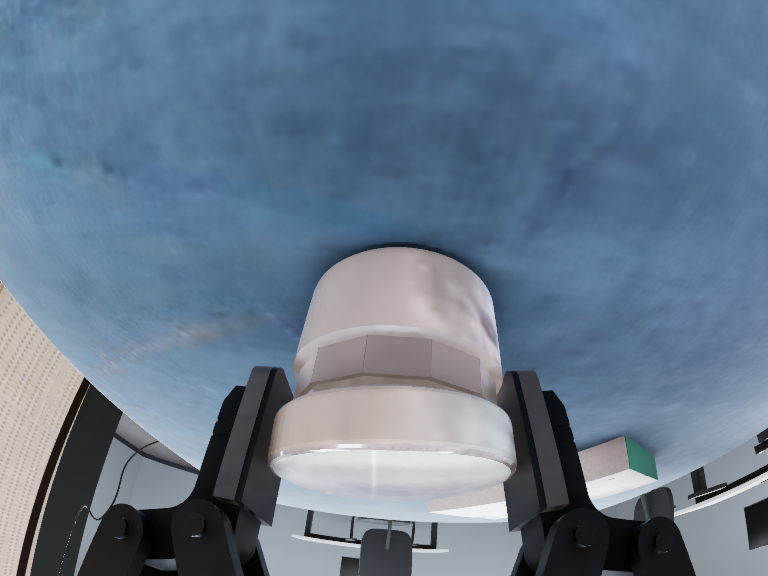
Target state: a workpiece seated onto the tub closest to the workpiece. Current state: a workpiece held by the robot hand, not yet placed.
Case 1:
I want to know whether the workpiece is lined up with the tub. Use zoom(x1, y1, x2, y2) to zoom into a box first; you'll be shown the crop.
zoom(160, 186, 550, 576)
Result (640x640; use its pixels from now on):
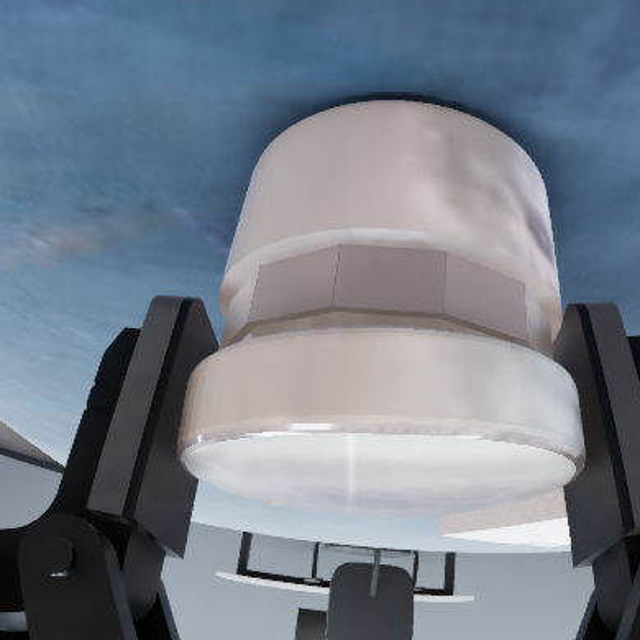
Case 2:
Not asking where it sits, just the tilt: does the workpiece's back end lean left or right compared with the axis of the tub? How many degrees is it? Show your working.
Leading end at x=381, y=408
10 mm back along its center line: x=380, y=471
If it were straight, that would be at x=376, y=471
The difference has a component of 3.7 px right
At about 6.92 px/mm, that's 3.7 / 6.92 = 0.5 mm
Its back end leans asin(0.5 / 10) = 3° that way, so its leading end points left
=> right, 3°
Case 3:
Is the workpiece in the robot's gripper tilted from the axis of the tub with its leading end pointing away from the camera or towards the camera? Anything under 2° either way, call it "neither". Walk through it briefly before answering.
Leading end at x=381, y=408
10 mm back along its center line: x=380, y=471
If it were straight, that would be at x=376, y=471
The difference has a component of 0.1 px towards the camera
At about 1.51 px/mm, that's 0.1 / 1.51 = 0.1 mm
Its back end leans asin(0.1 / 10) = 1° that way, so its leading end points away from the camera
=> neither
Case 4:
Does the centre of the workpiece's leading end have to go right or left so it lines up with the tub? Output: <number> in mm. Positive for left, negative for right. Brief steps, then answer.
Leading end at x=381, y=408, tub at x=384, y=386
Gap along the axis ≈ 4.1 mm
Pushed straight on, it lands at x=383, y=384
Its miss has a component of 0.5 px left
Scale that way ≈ 6.44 px/mm
Offset = 0.5 / 6.44 = 0.1 mm
=> -0.1
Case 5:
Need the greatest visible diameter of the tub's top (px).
334 px
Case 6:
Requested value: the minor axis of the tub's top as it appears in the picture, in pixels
124 px
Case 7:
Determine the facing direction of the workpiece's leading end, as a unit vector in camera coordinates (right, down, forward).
[0.03, -0.74, 0.68]
